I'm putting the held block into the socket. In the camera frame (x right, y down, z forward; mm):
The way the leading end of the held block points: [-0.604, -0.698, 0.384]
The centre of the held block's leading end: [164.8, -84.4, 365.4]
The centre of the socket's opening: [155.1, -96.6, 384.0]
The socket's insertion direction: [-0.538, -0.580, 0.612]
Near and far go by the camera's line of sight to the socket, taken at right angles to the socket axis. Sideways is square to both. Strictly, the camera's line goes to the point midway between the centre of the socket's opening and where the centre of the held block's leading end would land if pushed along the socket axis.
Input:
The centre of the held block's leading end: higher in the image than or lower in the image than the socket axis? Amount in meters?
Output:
0.001 m higher
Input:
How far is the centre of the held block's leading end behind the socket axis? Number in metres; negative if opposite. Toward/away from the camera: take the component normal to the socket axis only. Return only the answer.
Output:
-0.005
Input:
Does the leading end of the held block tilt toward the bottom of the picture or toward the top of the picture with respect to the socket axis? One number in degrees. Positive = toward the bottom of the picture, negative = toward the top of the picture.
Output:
-9
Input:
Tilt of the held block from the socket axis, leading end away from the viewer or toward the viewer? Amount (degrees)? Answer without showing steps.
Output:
12° toward
